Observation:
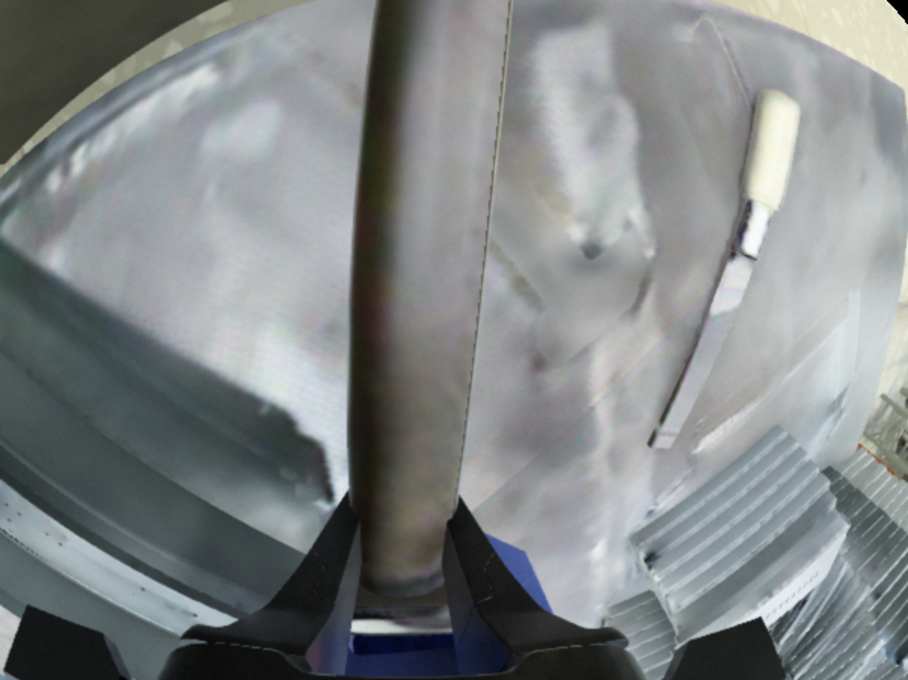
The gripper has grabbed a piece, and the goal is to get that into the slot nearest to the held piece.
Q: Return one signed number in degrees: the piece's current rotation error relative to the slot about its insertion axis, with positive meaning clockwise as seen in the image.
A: 5.6
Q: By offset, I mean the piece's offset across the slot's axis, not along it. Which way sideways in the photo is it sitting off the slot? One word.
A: left
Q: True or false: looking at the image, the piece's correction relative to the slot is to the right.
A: True
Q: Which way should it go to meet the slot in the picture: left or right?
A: Right
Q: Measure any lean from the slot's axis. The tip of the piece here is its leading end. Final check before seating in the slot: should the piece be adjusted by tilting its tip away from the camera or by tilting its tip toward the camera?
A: It should be adjusted by tilting its tip 5.0° toward the camera.
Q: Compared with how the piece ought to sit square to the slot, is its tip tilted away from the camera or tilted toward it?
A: Away from the camera
